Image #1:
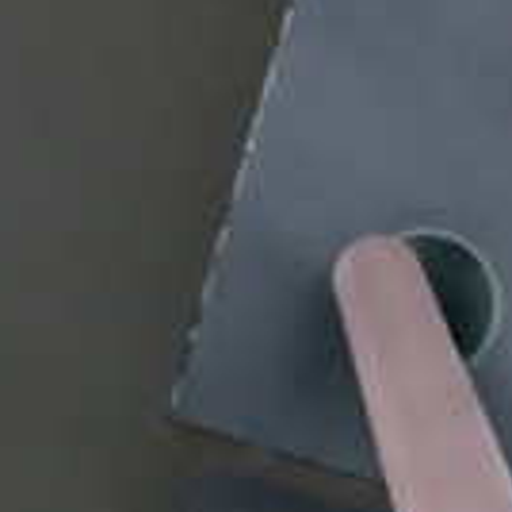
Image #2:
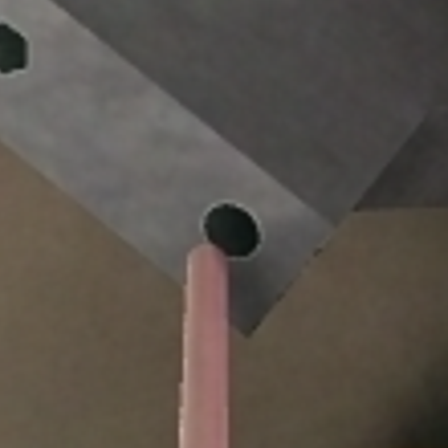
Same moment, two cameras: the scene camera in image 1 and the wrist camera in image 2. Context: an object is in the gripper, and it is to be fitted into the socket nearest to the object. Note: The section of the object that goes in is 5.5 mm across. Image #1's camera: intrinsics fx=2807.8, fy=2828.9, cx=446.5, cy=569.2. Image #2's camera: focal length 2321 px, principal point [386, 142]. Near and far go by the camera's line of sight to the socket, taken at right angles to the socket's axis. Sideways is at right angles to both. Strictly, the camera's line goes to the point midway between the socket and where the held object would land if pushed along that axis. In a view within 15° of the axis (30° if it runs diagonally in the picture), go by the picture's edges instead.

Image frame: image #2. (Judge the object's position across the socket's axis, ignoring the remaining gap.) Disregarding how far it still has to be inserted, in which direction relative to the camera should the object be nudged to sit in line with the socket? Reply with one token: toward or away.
toward
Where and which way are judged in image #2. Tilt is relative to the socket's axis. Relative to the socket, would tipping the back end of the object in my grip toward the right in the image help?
No
